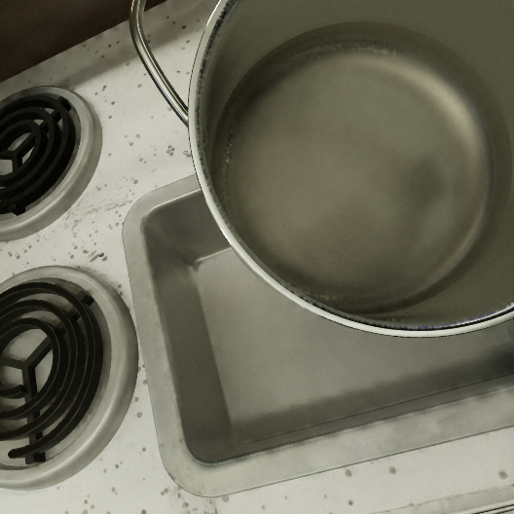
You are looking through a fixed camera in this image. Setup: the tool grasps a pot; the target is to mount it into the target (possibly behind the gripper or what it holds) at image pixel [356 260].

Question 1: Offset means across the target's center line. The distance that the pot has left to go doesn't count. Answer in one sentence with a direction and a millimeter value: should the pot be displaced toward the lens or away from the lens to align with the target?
It should be displaced 15.6 mm toward the lens.
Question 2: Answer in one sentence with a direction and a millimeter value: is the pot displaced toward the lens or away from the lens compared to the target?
It is displaced 15.6 mm away from the lens.
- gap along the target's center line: 52.6 mm
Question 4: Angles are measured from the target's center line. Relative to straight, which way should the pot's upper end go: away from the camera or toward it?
Its upper end should go away from the camera.
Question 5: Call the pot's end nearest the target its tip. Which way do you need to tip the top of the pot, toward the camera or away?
away
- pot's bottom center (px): (347,178)
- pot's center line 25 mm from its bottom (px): (368,156)
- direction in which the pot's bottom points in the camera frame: [0.03, 0.05, 1.00]
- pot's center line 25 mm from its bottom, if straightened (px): (348,140)
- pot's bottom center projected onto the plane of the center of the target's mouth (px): (345,233)
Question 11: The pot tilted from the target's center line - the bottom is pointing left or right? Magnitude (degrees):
17° left
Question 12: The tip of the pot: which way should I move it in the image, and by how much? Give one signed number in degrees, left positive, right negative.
-17°
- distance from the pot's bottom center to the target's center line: 17.0 mm
